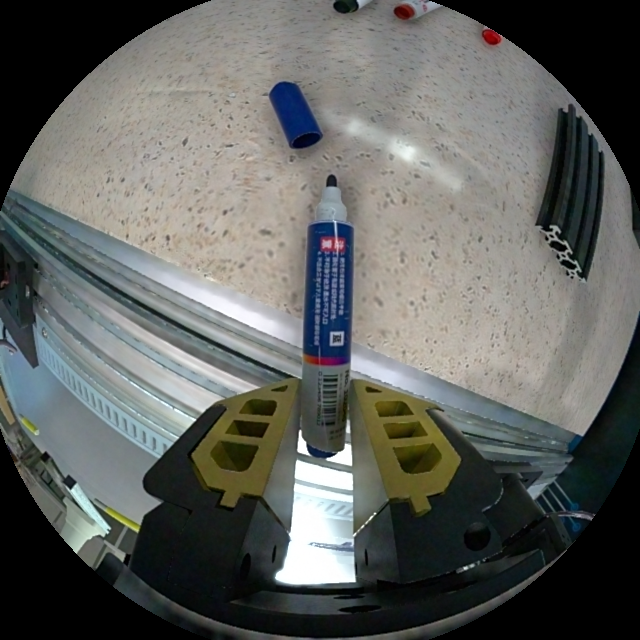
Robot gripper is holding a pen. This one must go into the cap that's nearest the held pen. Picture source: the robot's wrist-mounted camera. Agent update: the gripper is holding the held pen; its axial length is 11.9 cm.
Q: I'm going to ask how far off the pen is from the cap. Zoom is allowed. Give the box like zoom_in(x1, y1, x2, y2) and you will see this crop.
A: zoom_in(240, 120, 410, 290)
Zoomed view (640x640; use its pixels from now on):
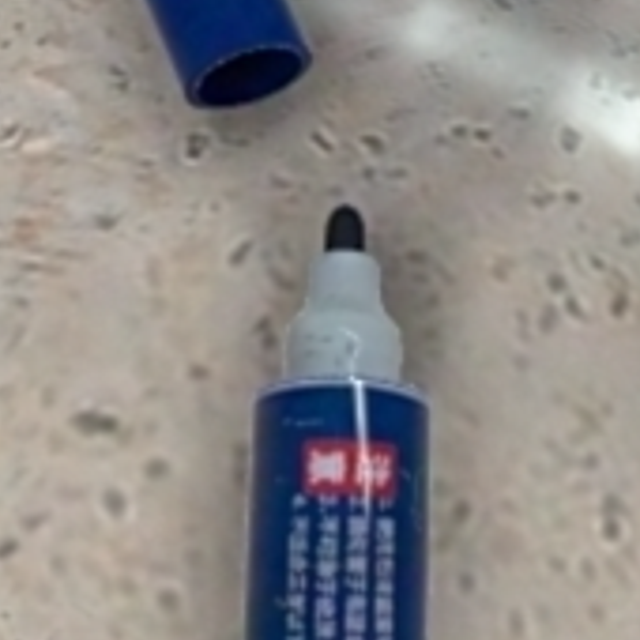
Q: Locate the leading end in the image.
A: (345, 205)
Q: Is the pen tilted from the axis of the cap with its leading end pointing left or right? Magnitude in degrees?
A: right, 19°
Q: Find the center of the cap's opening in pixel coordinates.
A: (249, 77)
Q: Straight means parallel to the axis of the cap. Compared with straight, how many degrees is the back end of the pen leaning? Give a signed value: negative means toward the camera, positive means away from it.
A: -14°
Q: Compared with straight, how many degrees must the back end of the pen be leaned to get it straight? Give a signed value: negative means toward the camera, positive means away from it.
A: +14°
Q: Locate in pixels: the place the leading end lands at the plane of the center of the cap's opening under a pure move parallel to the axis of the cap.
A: (285, 66)
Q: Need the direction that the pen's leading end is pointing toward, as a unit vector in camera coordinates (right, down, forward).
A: [0.03, -0.99, -0.10]
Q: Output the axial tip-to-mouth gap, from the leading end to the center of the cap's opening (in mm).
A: 19.6 mm
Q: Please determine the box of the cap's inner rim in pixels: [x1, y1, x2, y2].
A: [197, 48, 301, 105]
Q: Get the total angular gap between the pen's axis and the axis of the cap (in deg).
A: 24°
